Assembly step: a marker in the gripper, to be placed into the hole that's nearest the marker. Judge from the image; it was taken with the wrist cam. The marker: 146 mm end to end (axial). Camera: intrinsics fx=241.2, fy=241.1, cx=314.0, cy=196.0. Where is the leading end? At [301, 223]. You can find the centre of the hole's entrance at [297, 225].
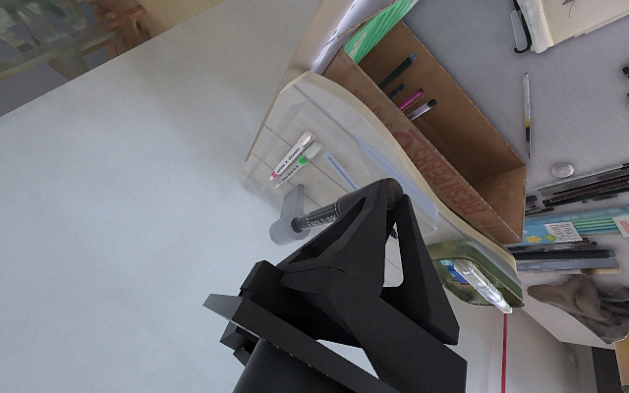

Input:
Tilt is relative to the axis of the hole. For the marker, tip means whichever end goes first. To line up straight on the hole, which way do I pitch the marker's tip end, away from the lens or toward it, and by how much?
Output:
Toward the lens, 4°
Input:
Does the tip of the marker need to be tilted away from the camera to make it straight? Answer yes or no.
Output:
no
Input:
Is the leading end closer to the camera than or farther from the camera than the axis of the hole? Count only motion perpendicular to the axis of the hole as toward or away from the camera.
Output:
closer
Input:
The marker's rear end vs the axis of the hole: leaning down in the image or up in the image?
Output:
down
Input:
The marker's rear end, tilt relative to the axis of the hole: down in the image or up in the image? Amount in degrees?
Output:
down, 2°
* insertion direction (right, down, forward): [-0.47, 0.29, 0.83]
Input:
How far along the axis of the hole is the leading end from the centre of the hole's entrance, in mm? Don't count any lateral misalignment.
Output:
Hard to tell at this size: about 0 to 23 mm. A closer look would settle it.
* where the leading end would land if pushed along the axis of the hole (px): [295, 226]
